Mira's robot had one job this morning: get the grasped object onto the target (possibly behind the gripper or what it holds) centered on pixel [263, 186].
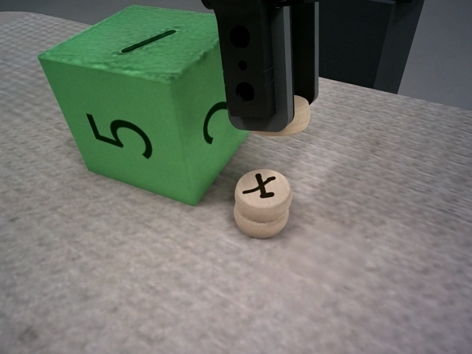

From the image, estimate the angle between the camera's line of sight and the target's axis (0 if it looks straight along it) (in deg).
45°
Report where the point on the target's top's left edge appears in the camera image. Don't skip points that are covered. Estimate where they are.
[235, 185]
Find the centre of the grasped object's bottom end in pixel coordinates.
[277, 126]
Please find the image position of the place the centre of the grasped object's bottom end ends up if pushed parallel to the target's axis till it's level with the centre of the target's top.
[275, 176]
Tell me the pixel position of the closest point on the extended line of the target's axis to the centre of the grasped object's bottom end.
[263, 136]
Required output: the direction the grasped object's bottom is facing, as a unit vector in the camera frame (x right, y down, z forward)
[0.07, 0.89, 0.45]
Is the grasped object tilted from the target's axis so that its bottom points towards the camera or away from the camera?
Towards
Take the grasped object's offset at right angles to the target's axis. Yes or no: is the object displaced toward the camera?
No
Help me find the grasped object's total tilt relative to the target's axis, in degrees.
17°
